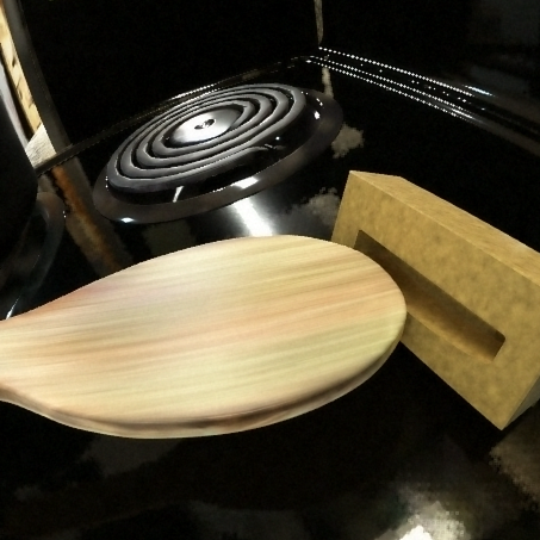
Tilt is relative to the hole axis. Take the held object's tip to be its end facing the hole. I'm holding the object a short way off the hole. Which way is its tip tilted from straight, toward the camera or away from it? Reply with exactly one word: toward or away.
toward

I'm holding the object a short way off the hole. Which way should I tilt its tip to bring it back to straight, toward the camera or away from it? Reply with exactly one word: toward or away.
away

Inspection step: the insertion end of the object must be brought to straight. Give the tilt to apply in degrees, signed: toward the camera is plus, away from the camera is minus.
-19°

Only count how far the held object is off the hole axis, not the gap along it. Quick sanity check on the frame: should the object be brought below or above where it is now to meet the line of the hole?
Below

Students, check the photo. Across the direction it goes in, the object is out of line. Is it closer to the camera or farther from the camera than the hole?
Farther

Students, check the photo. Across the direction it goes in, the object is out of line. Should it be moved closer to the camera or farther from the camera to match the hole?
Closer

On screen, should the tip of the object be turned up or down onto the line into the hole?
down

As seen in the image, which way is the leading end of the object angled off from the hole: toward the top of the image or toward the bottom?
top
